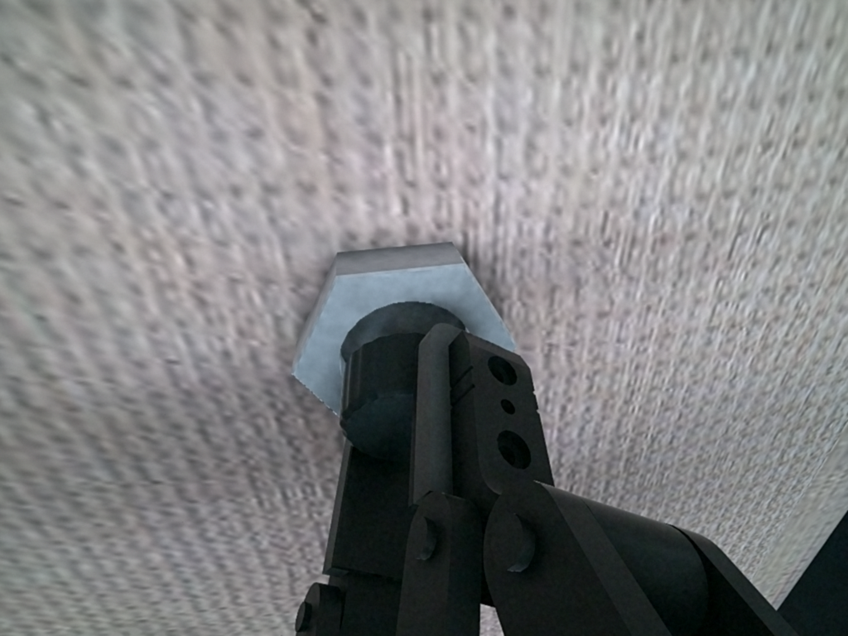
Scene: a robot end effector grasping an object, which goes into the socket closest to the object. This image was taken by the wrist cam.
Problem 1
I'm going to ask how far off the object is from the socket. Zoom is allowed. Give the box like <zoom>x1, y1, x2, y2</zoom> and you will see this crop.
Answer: <zoom>310, 260, 580, 530</zoom>
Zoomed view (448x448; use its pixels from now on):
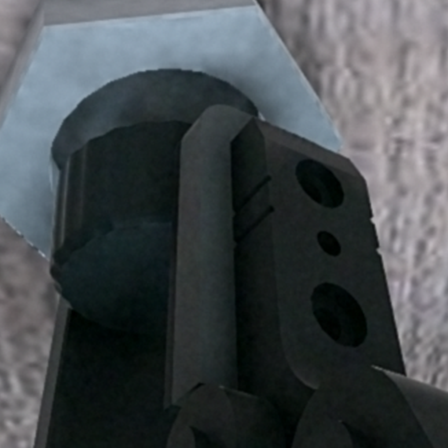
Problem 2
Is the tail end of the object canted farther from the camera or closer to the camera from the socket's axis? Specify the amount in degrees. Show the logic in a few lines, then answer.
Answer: If it were straight, the object would be seen about 39° from end-on
It's seen about 52° from end-on
Its tail end leans 52 - 39 = 13° farther from the camera, so its leading end points closer to the camera
Final answer: 13° farther
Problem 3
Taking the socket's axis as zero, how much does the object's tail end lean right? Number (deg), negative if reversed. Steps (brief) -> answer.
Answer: Leading end at (164,193)
10 mm back along its center line: (165,251)
If it were straight, that would be at (173,239)
The difference has a component of 9.9 px left
At about 7.32 px/mm, that's 9.9 / 7.32 = 1.4 mm
Its tail end leans asin(1.4 / 10) = 8° that way, so its leading end points right
Final answer: -8
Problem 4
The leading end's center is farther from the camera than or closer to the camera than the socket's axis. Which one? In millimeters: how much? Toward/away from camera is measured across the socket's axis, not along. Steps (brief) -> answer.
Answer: Leading end at (164,193), socket at (162,166)
Gap along the axis ≈ 6.3 mm
Pushed straight in, it lands at (159,168)
Its miss has a component of 0.6 px farther from the camera
Scale that way ≈ 5.18 px/mm
Offset = 0.6 / 5.18 = 0.1 mm
Final answer: 0.1 mm farther
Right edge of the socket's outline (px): (271,144)
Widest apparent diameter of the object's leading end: 216 px
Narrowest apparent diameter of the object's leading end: 133 px
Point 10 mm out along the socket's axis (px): (170,208)
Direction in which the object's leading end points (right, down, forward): [-0.04, -0.70, 0.71]
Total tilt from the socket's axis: 15°
